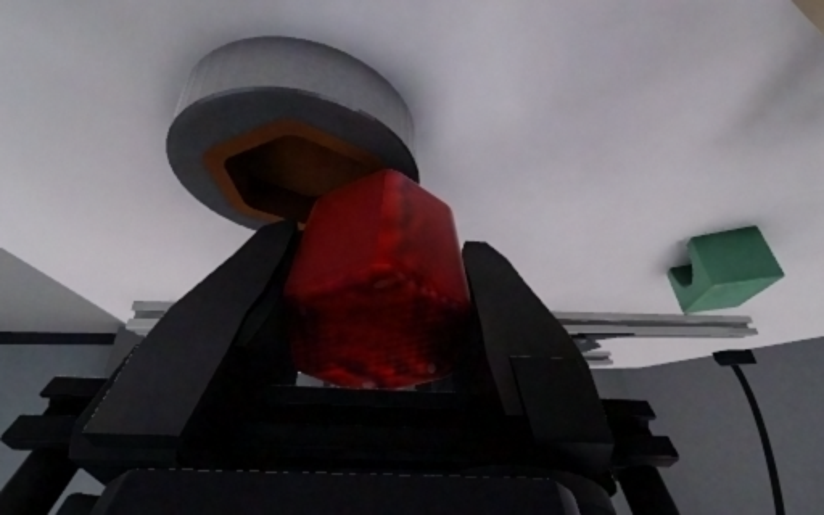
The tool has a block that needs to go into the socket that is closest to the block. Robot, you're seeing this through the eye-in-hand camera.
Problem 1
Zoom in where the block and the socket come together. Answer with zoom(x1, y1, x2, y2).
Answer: zoom(130, 55, 590, 515)
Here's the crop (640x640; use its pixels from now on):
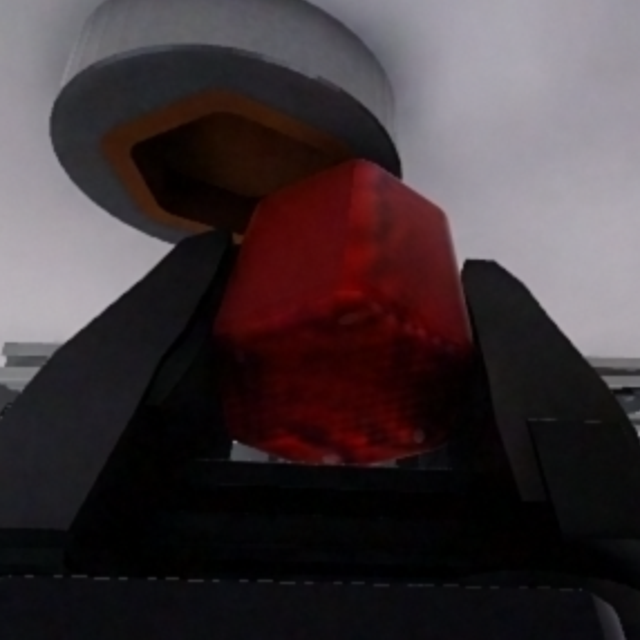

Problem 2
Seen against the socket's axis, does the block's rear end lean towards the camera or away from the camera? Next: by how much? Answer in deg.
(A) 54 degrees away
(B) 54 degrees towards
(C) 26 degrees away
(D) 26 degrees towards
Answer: D

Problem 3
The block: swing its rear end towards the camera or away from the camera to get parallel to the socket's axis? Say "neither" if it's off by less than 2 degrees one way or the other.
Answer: Away

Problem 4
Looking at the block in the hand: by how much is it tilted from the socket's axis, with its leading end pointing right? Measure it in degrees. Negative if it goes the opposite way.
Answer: +7

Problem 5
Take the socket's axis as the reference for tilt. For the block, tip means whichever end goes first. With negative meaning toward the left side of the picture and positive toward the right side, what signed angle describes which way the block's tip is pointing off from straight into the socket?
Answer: +7°
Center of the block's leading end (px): (352, 249)
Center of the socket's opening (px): (241, 185)
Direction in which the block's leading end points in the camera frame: [-0.01, -0.62, 0.79]
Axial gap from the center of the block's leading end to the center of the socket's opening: 1.6 cm
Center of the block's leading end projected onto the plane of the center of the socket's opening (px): (351, 189)
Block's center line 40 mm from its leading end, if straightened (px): (354, 441)
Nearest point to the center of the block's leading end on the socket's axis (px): (235, 247)
